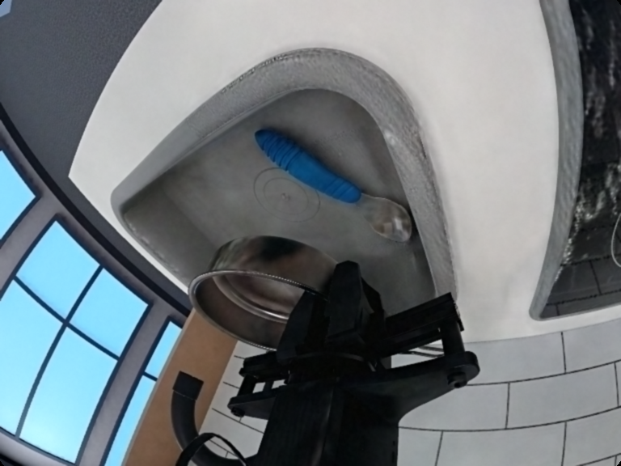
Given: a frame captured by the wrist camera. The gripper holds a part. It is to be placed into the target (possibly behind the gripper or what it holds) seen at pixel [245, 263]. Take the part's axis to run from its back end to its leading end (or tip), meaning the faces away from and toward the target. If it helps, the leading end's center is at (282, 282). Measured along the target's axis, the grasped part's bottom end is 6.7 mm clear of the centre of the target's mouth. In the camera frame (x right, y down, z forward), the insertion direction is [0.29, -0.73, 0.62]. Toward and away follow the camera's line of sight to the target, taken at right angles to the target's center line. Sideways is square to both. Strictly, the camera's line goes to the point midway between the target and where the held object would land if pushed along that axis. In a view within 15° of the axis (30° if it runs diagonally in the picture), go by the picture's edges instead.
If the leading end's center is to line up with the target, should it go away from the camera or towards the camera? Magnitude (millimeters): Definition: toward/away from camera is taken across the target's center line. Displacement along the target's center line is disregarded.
11.8 mm away
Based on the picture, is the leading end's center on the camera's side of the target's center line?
Yes
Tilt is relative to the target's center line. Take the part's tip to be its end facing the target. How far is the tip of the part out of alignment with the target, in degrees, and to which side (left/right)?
5 degrees, left
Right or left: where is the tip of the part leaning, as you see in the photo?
left
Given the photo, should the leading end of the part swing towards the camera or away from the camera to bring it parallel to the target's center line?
Towards
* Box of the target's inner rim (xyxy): [109, 53, 445, 321]
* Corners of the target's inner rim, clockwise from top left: (109, 211), (349, 53), (445, 321), (224, 314)
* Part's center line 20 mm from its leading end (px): (274, 311)
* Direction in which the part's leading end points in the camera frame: [0.16, -0.70, 0.69]
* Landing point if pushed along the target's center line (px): (286, 273)
